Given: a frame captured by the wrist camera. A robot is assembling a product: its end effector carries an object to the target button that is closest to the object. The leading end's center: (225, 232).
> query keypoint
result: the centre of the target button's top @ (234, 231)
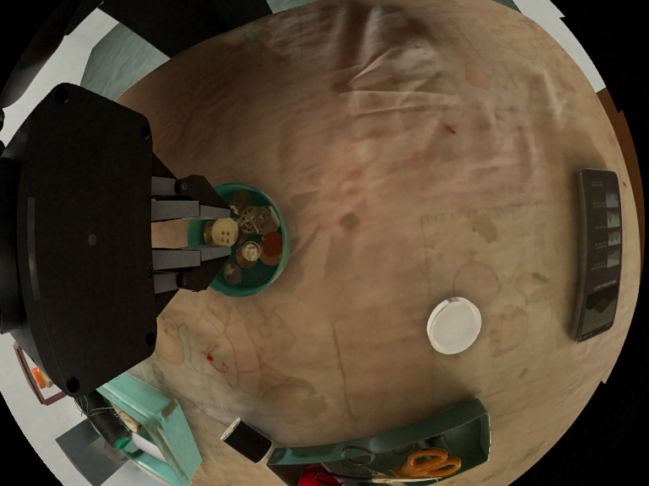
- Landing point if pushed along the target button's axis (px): (244, 231)
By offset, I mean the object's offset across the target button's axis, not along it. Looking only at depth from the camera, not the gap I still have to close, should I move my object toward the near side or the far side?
Toward the far side.
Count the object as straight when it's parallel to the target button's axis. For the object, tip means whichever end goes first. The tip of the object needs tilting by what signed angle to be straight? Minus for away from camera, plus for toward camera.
+12°
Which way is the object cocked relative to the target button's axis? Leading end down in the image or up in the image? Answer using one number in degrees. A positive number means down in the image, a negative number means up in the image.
1
